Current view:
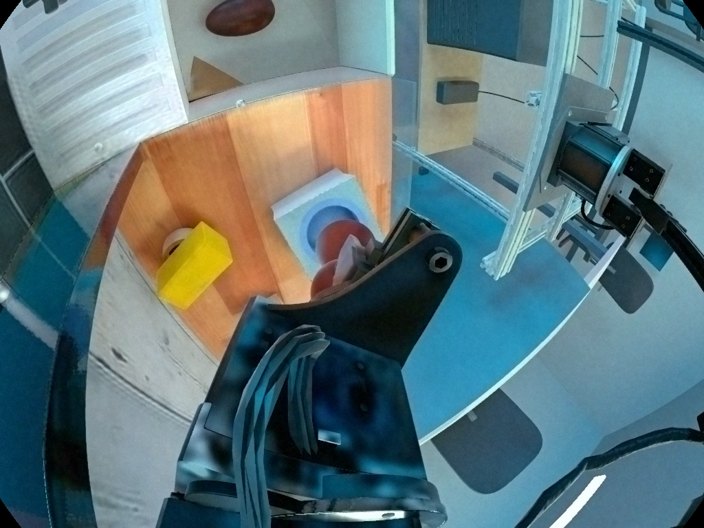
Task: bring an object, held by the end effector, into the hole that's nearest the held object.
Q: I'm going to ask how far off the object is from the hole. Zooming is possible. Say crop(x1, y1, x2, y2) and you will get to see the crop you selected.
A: crop(280, 160, 410, 290)
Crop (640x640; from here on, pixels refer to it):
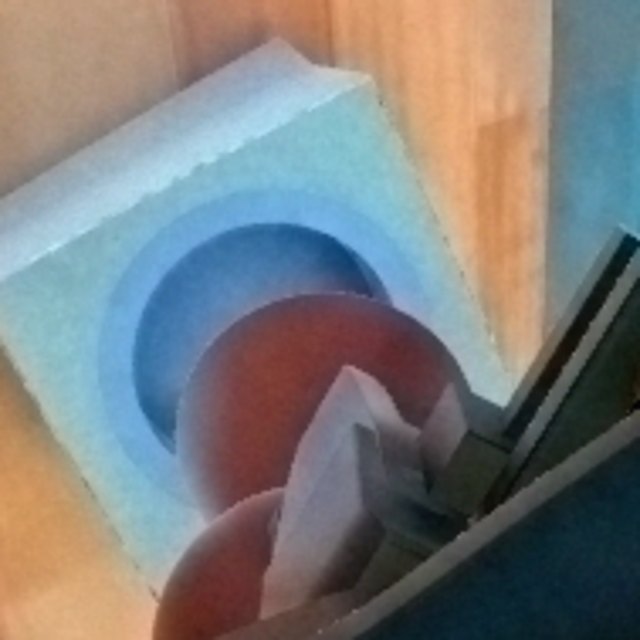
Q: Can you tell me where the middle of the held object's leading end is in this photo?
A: (327, 435)
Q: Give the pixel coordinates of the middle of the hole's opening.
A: (269, 359)
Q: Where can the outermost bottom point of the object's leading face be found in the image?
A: (328, 571)
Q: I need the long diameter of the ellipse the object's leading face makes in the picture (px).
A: 301 px
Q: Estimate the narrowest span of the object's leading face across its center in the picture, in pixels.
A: 280 px
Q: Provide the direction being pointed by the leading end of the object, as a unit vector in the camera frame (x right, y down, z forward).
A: [0.00, -0.40, 0.91]
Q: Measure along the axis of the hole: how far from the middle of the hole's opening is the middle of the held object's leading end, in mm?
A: 34.7 mm
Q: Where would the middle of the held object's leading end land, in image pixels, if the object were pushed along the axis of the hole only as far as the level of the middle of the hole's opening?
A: (270, 370)
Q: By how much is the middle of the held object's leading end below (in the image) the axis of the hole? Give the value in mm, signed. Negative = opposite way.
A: 1.7
